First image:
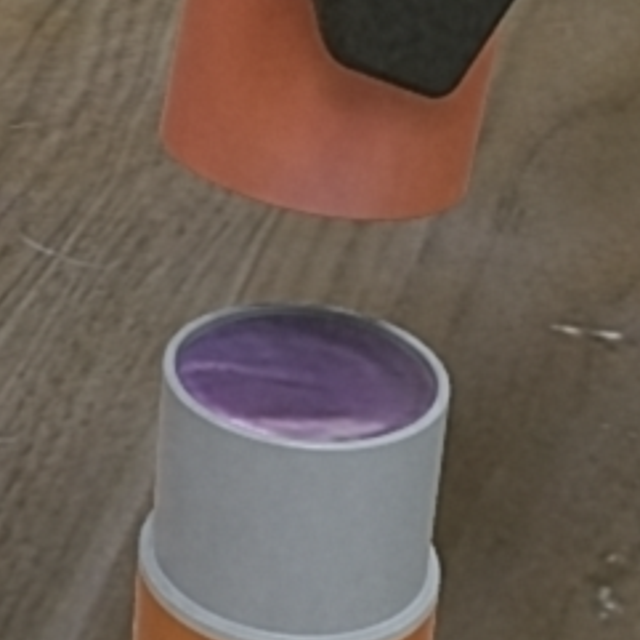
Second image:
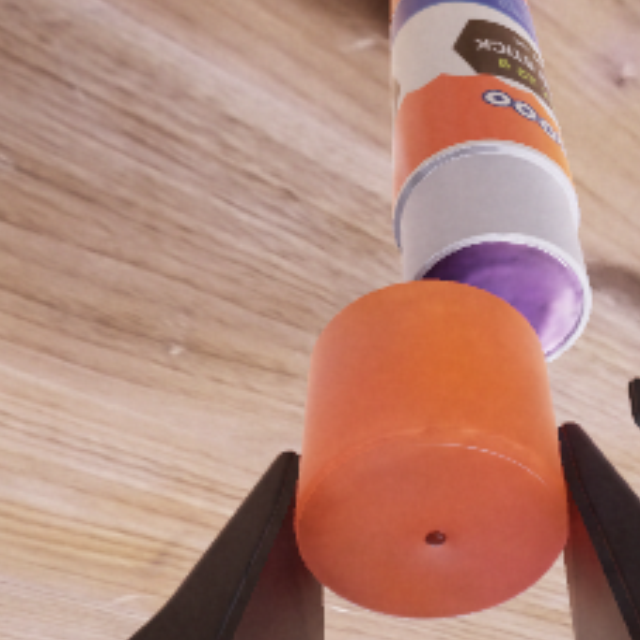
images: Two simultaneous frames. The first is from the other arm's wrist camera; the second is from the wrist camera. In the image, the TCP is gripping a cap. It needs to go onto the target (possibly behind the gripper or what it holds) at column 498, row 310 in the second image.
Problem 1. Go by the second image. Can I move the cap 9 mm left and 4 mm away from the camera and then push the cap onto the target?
No. That move goes the wrong way. Tilt the cap's back end 6° away from the camera, pivoting on its leading end. Shift the cap 9 mm right and 4 mm away from the camera. Then slide it straight on.
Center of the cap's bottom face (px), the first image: (312, 156)
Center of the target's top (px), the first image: (305, 368)
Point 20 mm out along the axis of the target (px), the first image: (325, 156)
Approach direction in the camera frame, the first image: [-0.03, 0.93, 0.38]
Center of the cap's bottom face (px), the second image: (429, 378)
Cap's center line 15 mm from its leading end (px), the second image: (432, 468)
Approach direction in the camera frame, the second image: [-0.11, -0.70, 0.71]
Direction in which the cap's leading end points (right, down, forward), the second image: [-0.10, -0.62, 0.78]
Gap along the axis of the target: 16 mm
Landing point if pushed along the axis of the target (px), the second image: (425, 292)
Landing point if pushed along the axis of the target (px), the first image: (297, 312)
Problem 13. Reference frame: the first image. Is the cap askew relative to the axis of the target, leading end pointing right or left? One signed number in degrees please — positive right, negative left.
-6
